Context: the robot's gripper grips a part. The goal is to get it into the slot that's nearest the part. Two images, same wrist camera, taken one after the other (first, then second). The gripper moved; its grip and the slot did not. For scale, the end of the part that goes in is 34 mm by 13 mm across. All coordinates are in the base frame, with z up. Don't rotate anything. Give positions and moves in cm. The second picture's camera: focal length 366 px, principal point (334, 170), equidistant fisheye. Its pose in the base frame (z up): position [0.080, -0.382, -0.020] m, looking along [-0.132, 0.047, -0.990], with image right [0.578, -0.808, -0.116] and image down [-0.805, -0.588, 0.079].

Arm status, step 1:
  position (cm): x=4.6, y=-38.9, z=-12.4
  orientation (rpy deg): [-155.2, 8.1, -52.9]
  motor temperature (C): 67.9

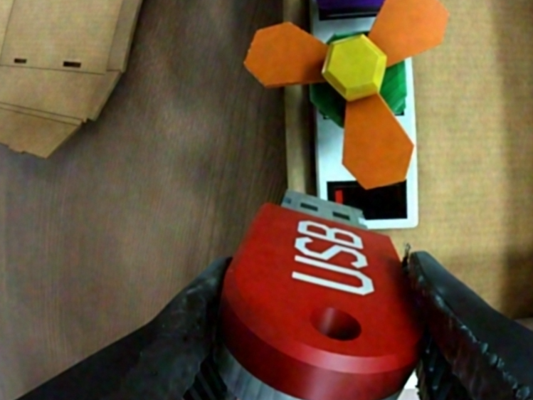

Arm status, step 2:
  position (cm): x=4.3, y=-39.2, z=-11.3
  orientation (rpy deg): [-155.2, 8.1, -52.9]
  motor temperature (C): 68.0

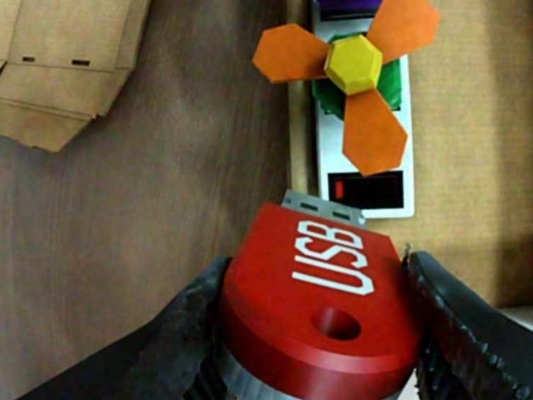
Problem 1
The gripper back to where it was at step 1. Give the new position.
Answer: x=4.6, y=-38.9, z=-12.4
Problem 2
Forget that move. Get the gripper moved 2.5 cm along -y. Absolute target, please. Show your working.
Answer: Now at x=4.3, y=-39.2, z=-11.3
Move by x=0.0, y=-2.5, z=0.0
x: 4.3 + 0.0 = 4.3
y: -39.2 - 2.5 = -41.7
z: -11.3 + 0.0 = -11.3
Final answer: x=4.3, y=-41.7, z=-11.3
